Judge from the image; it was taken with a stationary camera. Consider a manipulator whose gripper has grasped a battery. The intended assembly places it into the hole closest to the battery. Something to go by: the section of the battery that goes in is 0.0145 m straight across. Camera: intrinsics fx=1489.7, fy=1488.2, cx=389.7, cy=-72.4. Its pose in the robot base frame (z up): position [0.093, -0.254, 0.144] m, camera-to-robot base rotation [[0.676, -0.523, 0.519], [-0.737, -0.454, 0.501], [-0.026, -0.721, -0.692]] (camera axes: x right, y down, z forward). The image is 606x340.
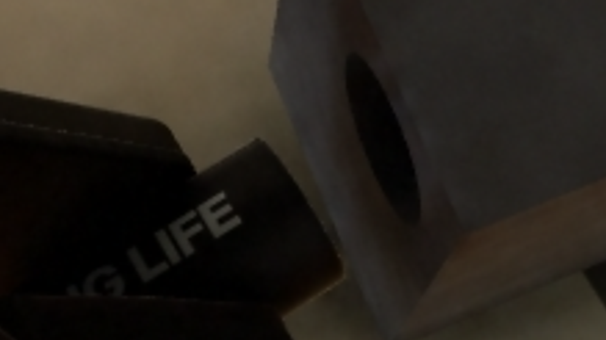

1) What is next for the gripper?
Tilt the battery's tail end 12 deg up in the image and 6 deg towards the camera, pivoting on its leading end. Move the battery 2.8 mm up in the image and 5.5 mm towards the camera. Then slide it straight in.
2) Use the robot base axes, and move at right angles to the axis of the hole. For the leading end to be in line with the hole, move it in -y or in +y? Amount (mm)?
0.9 mm -y
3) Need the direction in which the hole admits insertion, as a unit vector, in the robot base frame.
[0.92, -0.39, 0.00]
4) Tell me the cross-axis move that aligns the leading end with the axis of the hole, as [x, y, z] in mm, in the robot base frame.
[-0.4, -0.9, 6.1]
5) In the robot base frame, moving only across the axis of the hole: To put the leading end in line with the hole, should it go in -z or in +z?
+z
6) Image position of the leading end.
(304, 204)
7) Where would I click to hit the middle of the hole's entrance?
(381, 139)
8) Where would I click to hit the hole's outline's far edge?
(362, 147)
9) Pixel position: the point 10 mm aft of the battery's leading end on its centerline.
(203, 269)
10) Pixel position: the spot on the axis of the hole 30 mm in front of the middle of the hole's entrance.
(29, 272)
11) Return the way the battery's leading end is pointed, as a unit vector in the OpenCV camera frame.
[0.83, -0.51, 0.21]
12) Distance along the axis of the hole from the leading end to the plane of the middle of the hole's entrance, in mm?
7.0 mm
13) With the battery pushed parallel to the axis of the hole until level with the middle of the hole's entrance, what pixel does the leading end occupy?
(378, 175)
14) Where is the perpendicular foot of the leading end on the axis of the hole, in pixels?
(303, 168)
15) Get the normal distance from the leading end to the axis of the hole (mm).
6.2
